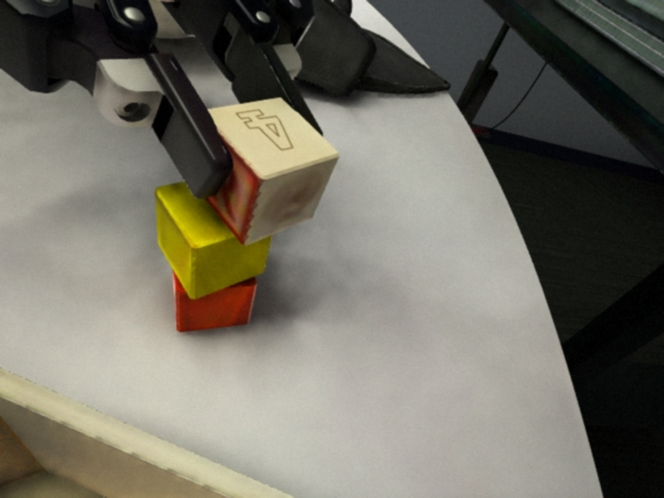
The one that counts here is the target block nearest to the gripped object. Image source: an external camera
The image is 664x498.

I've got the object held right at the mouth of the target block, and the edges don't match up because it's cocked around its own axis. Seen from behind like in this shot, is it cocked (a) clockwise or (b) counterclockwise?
b

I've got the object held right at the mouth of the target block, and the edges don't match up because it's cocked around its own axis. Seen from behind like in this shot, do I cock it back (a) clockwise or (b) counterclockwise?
a

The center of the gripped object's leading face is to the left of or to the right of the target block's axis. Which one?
Right

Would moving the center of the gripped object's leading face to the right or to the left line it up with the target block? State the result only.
Left

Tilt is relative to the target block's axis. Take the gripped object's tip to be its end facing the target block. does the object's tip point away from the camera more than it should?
yes

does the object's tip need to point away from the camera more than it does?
no

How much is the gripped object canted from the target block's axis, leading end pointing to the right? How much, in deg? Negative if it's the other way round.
-4

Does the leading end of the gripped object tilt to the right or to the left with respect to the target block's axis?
Left
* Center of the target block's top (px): (216, 204)
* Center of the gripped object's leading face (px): (254, 201)
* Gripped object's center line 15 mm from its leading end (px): (263, 168)
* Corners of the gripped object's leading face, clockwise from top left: (191, 184), (263, 163), (314, 218), (243, 248)
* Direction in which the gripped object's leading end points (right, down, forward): [-0.33, 0.61, 0.72]
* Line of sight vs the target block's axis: 48 degrees
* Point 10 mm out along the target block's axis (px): (217, 180)
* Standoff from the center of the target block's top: 3.7 mm
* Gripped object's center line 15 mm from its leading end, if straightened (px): (260, 165)
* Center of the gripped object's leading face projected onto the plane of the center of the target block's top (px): (253, 209)
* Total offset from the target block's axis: 12.4 mm
